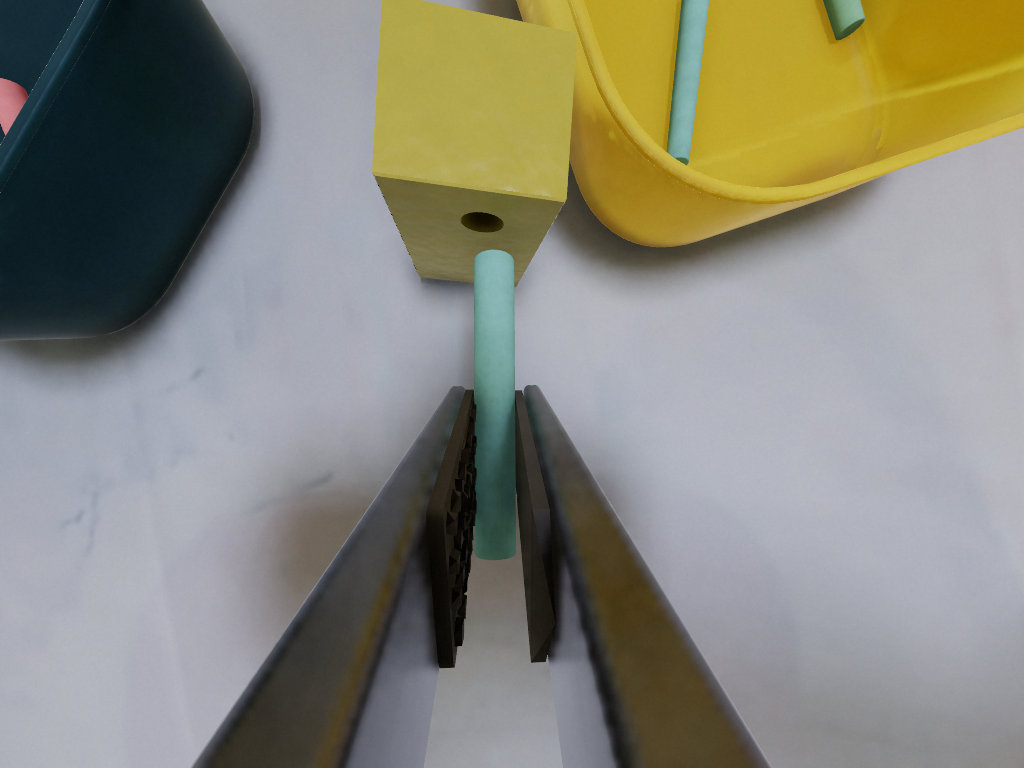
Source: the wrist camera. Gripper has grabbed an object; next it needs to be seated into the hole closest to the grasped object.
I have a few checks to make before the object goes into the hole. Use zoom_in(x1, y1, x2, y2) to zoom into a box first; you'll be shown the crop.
zoom_in(350, 140, 620, 410)
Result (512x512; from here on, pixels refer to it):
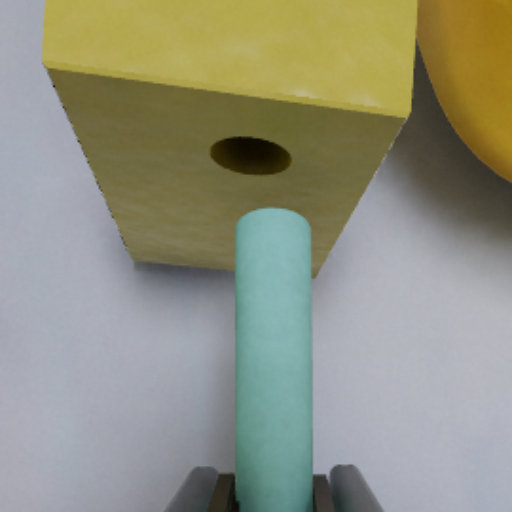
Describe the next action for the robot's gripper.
Swing the object's back end 3 degrees to the left and 13 degrees away from the viewer, pivoting on its leading end. Shift the object 3.7 mm to the left and 1.6 mm toward the viewer. Then slide it straight in.
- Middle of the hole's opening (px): (250, 157)
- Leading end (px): (273, 228)
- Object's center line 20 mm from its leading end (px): (273, 361)
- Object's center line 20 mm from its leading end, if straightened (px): (264, 369)
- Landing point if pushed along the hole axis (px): (277, 165)
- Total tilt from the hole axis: 14 degrees
